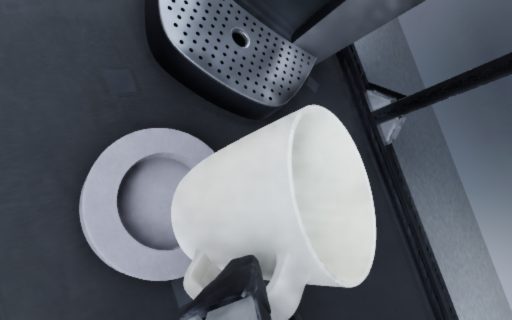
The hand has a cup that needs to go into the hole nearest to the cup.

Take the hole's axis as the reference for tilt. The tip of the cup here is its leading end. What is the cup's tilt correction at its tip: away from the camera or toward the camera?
The tip needs 15° away from the camera.
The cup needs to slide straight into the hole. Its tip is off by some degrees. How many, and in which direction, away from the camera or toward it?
15 degrees, toward the camera.
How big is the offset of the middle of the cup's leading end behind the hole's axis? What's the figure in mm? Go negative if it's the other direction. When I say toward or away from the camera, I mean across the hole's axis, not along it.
8.1
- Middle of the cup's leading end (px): [211, 215]
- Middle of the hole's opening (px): [170, 199]
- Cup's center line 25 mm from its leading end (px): [240, 209]
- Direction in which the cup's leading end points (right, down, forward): [-0.76, 0.25, 0.61]
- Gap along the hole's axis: 39.4 mm
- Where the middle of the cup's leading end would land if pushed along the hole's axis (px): [187, 220]
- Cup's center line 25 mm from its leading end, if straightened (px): [230, 211]
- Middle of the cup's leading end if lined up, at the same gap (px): [191, 190]
